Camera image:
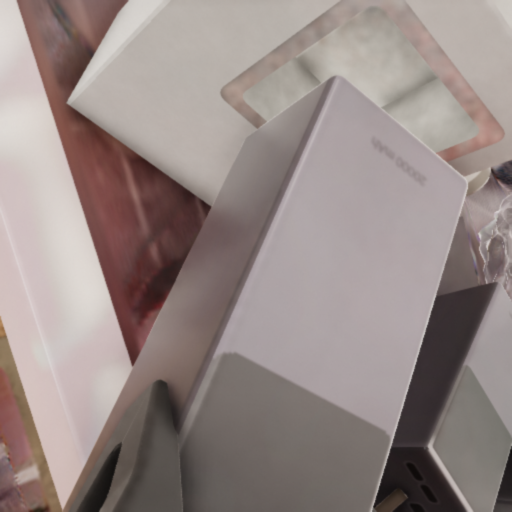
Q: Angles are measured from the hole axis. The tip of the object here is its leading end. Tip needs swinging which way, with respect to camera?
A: Away from the camera.
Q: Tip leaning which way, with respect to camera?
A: Toward the camera.
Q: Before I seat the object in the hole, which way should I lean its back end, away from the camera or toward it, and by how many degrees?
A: Toward the camera, by 8 degrees.
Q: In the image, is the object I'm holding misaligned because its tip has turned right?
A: Yes
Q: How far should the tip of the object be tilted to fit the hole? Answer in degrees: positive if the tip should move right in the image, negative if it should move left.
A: -10°
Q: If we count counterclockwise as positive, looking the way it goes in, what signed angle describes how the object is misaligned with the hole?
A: 10°
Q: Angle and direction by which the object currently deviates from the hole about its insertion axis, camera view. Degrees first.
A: 10° counterclockwise
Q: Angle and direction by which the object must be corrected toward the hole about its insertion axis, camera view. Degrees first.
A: 10° clockwise
